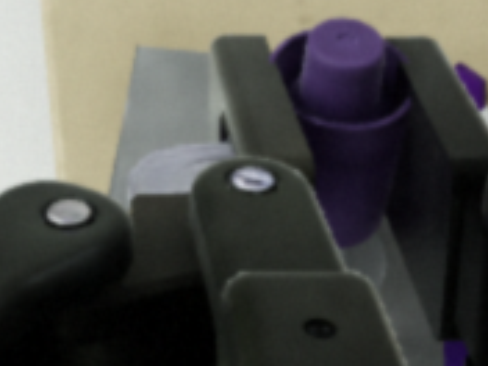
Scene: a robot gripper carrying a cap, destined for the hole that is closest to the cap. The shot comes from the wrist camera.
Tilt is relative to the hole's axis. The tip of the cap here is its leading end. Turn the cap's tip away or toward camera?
away
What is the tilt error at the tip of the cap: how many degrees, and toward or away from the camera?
3° toward the camera
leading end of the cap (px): (323, 203)
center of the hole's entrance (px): (314, 254)
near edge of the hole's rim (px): (306, 314)
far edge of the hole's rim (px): (321, 199)
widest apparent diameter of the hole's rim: 145 px
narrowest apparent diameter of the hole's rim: 115 px
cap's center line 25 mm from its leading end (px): (343, 64)
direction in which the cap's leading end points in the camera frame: [0.01, 0.80, 0.60]
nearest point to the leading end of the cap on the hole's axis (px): (320, 204)
